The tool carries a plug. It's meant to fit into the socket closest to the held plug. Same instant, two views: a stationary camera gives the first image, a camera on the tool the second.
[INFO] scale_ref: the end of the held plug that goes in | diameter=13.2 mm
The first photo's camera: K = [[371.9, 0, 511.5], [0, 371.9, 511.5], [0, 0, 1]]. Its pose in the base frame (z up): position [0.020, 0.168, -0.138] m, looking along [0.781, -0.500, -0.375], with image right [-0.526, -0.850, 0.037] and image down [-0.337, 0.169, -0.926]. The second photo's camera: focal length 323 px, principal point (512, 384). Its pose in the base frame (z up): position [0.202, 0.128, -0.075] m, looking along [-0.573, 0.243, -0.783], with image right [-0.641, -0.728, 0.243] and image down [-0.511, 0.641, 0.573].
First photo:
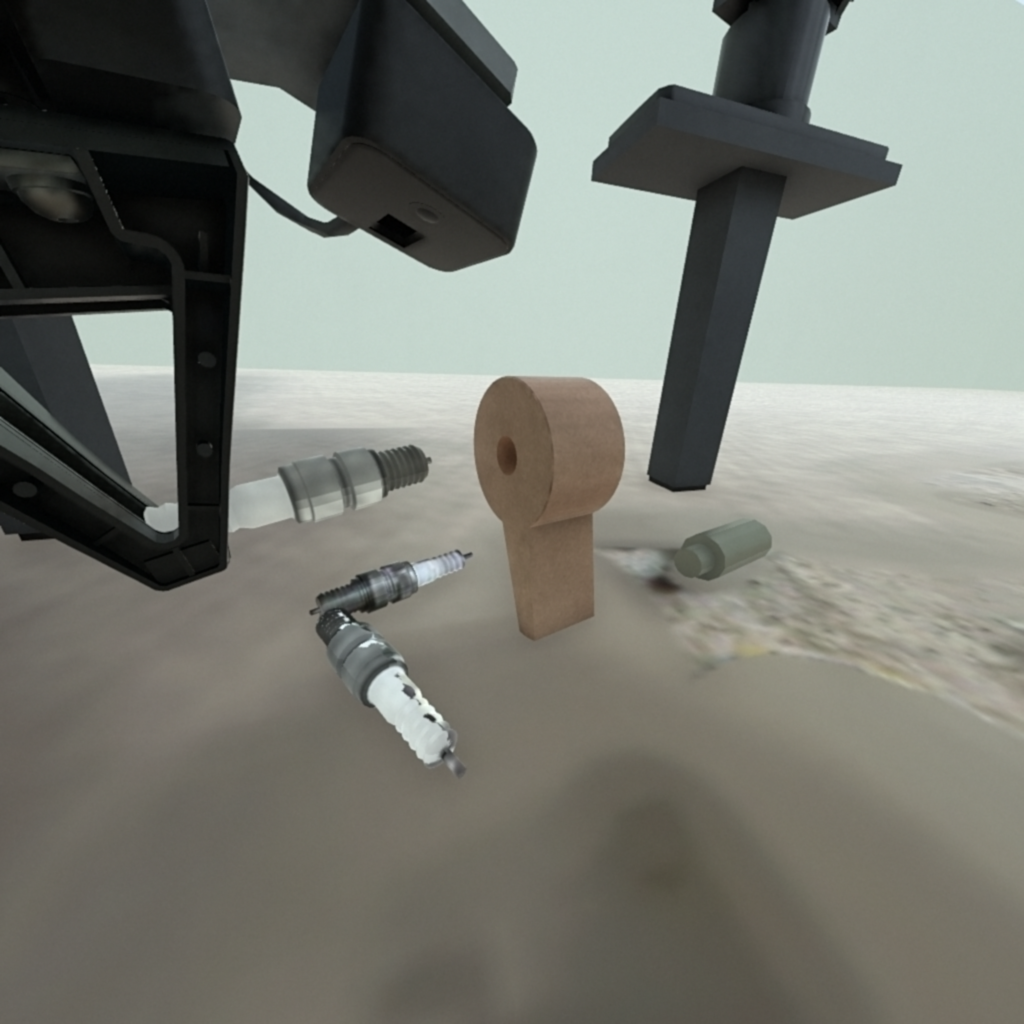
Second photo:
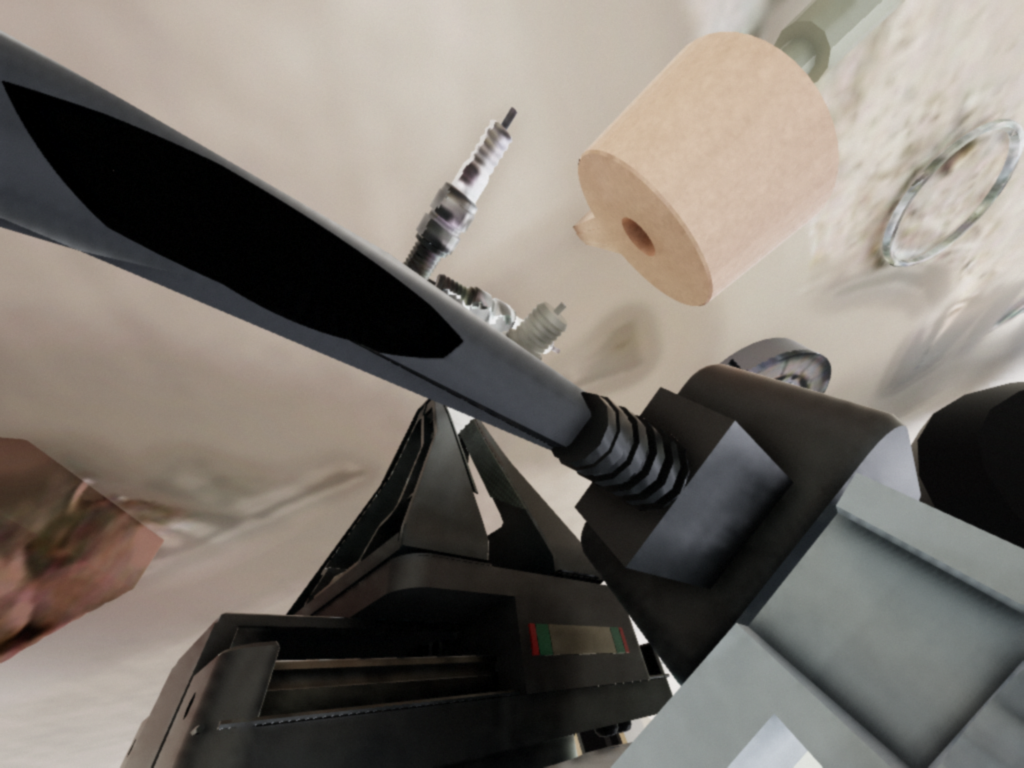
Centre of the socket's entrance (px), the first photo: (506, 455)
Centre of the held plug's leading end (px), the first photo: (431, 459)
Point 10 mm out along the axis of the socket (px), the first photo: (483, 458)
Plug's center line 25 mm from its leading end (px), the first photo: (360, 477)
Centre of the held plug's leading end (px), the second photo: (564, 303)
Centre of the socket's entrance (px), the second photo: (638, 237)
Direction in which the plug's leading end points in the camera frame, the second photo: [0.65, -0.65, -0.40]
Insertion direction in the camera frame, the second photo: [0.73, -0.64, -0.24]
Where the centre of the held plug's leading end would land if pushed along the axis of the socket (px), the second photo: (639, 235)
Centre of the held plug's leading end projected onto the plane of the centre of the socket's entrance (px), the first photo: (505, 452)
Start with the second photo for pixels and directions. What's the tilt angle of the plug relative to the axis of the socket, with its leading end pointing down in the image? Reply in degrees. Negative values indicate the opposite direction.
-3.9
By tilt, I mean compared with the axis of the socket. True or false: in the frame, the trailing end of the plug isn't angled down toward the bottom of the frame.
False
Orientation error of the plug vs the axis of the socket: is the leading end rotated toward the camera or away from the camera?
Toward
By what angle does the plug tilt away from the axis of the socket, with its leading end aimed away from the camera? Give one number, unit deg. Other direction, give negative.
-9.2
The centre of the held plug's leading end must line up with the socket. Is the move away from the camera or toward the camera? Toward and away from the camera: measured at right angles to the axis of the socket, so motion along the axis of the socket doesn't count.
Away
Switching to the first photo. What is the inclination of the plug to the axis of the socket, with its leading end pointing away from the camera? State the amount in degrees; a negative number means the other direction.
+6.4
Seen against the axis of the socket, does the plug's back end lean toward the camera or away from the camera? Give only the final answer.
Toward
